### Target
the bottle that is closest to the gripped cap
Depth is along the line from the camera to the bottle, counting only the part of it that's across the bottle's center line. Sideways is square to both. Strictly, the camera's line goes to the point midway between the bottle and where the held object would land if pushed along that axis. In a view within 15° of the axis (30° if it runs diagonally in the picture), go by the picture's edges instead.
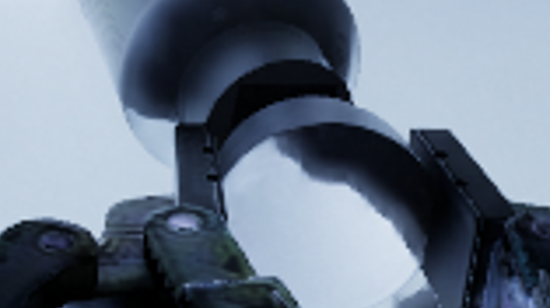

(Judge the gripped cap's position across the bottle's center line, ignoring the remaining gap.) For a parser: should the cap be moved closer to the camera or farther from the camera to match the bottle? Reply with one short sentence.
It should be moved closer to the camera.
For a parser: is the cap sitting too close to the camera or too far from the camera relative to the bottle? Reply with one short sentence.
It is too far from the camera.
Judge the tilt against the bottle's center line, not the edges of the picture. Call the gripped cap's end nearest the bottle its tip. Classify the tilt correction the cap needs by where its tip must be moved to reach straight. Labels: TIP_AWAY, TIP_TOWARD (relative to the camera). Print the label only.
TIP_TOWARD
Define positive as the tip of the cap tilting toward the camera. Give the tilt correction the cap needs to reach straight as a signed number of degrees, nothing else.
14
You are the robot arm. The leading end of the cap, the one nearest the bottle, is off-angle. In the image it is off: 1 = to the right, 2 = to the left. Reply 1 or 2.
1
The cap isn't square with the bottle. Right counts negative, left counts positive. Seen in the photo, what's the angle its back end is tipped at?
6°
